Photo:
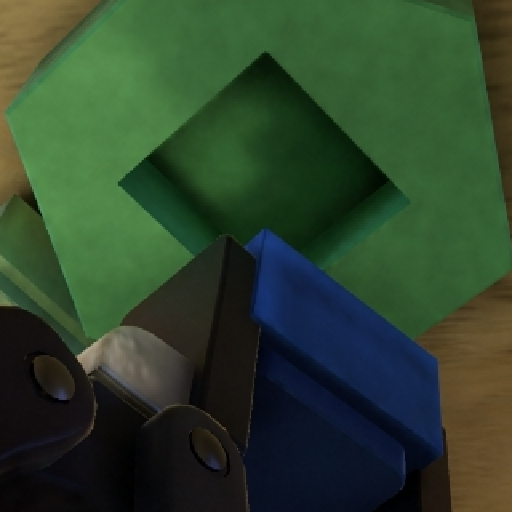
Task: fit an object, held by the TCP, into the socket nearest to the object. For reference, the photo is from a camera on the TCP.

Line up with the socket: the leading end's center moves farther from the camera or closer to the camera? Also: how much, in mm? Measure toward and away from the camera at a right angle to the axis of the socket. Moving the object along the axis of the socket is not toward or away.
Closer, 10.9 mm

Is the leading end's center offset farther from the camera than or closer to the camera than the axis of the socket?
Farther

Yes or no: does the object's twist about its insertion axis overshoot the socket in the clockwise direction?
No

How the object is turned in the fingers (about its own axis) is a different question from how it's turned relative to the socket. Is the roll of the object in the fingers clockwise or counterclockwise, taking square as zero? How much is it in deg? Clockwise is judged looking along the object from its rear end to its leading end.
Counterclockwise, 5°

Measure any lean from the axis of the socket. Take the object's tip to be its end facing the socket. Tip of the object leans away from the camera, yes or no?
No

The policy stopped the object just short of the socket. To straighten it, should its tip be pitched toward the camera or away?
Its tip should be pitched away from the camera.

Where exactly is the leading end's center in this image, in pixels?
(278, 360)

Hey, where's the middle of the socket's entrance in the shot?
(263, 192)

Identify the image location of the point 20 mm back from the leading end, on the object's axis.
(267, 459)

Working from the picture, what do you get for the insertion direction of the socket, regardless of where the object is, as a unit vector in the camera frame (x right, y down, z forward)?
[0.09, -0.50, 0.86]

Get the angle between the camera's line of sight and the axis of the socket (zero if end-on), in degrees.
27°

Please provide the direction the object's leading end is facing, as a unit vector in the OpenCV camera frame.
[0.08, -0.57, 0.82]

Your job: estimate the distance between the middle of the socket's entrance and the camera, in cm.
19.4 cm

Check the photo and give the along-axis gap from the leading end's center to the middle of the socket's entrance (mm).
29.8 mm

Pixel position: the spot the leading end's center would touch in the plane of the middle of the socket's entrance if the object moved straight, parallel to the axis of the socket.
(292, 258)

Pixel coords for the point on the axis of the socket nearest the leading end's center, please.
(243, 288)

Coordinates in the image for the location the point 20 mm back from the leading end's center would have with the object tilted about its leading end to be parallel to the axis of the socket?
(265, 448)
